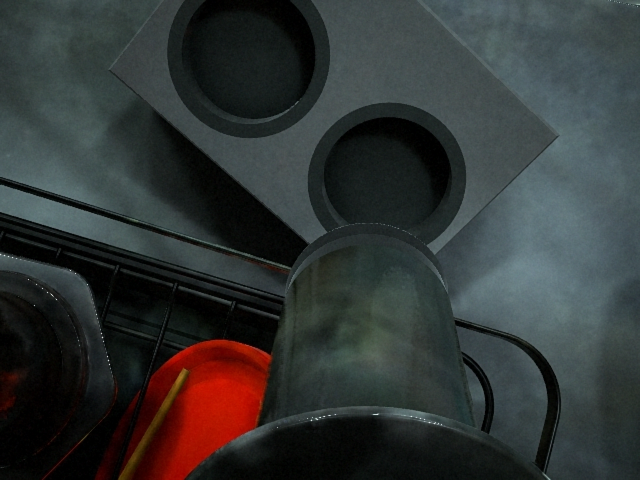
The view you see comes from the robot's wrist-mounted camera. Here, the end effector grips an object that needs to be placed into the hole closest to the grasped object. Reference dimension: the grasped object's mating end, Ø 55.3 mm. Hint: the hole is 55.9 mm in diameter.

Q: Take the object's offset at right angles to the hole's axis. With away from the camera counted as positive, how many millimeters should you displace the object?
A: -21.1 mm
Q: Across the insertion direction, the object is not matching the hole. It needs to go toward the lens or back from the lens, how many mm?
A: Toward the lens, 21.1 mm.
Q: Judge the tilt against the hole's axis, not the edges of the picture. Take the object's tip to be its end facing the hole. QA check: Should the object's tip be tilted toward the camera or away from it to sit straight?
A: The tip should be tilted 4.3° away from the camera.
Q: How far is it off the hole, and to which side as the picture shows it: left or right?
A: 7.9 mm to the left
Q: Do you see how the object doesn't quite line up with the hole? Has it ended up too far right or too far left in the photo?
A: It's ended up too far left.
